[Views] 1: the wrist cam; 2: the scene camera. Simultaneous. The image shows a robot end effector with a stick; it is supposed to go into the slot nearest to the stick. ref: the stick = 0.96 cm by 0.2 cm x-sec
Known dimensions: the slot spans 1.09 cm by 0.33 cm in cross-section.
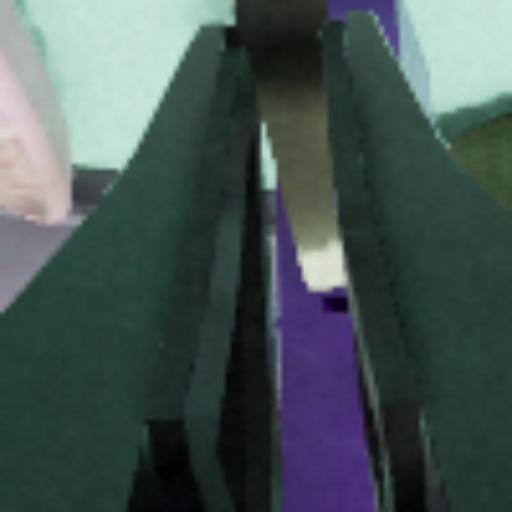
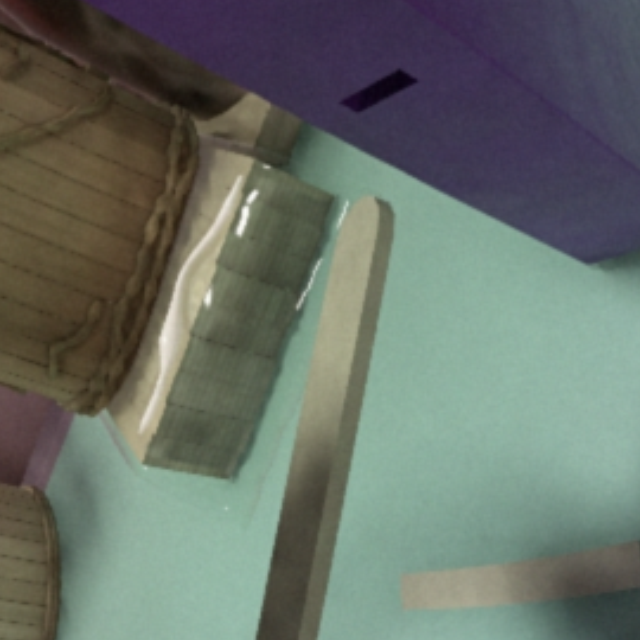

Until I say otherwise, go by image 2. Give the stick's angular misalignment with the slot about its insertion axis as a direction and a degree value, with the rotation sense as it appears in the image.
anticlockwise 13 deg
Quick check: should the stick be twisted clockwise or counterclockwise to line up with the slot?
clockwise
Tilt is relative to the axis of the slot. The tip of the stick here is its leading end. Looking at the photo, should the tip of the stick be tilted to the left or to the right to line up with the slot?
To the left.
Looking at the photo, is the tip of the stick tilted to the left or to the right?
To the right.
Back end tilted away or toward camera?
away
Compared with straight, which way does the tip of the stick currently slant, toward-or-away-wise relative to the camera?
Toward the camera
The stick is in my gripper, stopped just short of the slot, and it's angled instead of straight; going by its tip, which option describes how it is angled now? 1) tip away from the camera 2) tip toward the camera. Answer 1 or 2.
2
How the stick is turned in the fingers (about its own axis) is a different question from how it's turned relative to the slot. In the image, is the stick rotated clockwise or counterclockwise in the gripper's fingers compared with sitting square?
counterclockwise
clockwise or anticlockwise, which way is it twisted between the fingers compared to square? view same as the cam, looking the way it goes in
anticlockwise
